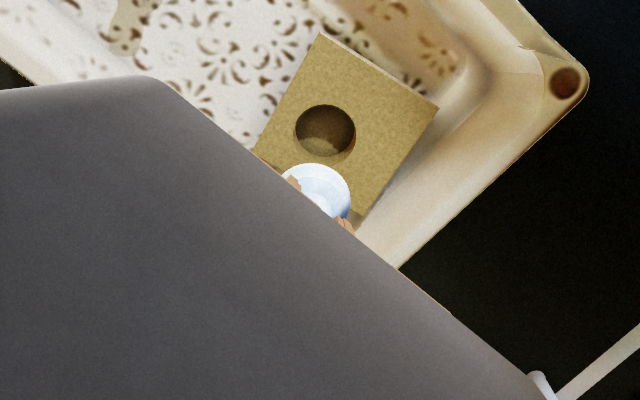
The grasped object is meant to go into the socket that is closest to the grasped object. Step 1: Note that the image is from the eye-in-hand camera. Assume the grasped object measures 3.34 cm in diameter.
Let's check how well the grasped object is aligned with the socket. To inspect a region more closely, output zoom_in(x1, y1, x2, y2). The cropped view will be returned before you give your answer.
zoom_in(230, 90, 420, 280)
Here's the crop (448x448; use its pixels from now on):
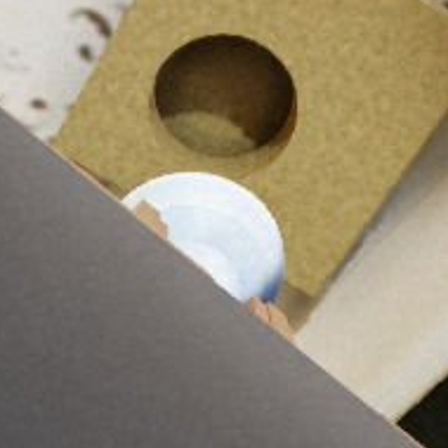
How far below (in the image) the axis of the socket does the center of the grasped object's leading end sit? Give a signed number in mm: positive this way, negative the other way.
7.4
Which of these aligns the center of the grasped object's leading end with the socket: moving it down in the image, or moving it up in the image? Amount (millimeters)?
7.4 mm up
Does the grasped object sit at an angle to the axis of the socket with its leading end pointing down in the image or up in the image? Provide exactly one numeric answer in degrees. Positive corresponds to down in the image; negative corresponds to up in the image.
-0.9
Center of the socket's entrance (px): [222, 109]
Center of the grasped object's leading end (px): [191, 259]
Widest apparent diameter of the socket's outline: 150 px
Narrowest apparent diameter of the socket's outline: 146 px
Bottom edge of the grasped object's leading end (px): [192, 341]
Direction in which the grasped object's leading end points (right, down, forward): [0.03, -0.39, 0.92]
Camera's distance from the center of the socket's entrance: 27.5 cm
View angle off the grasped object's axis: 23.0°
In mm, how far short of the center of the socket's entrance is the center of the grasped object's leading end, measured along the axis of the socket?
Can't tell exactly from nearly end-on: probably 63 to 91 mm. A side view would settle it.
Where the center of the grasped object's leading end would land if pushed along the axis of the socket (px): [205, 137]
